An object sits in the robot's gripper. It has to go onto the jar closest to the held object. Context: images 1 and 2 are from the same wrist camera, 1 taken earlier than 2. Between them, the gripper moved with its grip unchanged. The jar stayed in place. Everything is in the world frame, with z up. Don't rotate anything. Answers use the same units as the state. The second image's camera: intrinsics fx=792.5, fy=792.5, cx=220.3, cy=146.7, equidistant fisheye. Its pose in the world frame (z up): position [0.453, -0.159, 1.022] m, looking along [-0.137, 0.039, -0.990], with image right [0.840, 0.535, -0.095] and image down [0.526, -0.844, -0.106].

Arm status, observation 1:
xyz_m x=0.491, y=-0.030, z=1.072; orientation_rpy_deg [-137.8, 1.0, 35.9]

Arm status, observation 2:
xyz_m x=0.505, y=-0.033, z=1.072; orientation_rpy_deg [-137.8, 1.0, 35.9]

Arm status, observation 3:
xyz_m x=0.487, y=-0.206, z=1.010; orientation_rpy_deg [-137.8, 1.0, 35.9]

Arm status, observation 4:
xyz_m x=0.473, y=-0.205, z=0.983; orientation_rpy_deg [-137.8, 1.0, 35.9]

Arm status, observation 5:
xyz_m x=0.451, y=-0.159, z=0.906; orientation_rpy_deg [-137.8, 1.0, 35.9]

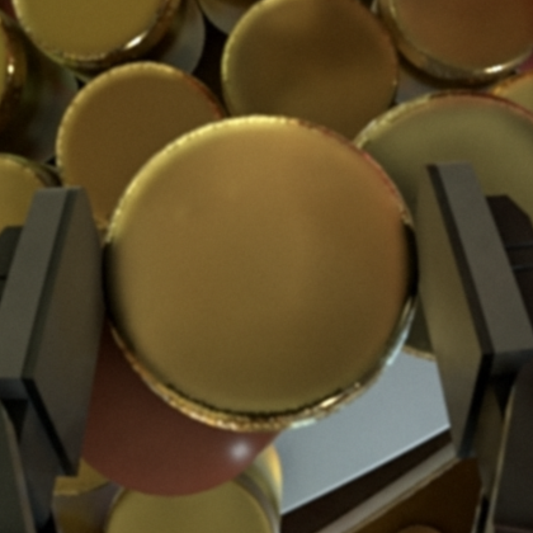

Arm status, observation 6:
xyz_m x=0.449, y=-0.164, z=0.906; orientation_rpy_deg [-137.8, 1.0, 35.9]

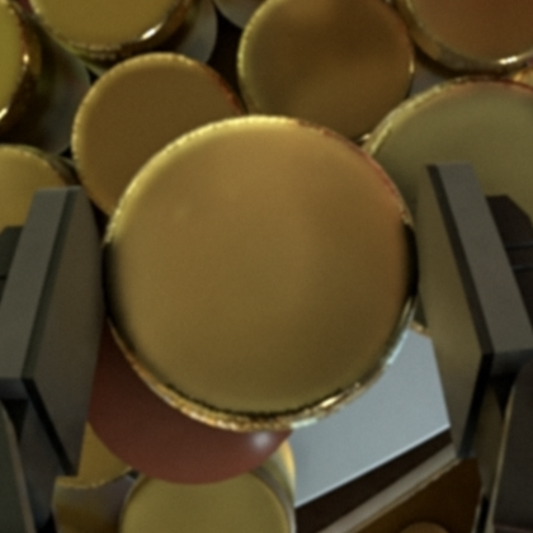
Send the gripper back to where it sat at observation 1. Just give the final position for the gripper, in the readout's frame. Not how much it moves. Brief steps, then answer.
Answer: Now at x=0.449, y=-0.164, z=0.906
Move by x=0.042, y=0.134, z=0.166
x: 0.449 + 0.042 = 0.491
y: -0.164 + 0.134 = -0.030
z: 0.906 + 0.166 = 1.072
Answer: x=0.491, y=-0.030, z=1.072

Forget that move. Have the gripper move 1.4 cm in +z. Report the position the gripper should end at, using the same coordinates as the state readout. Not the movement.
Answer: x=0.449, y=-0.164, z=0.920
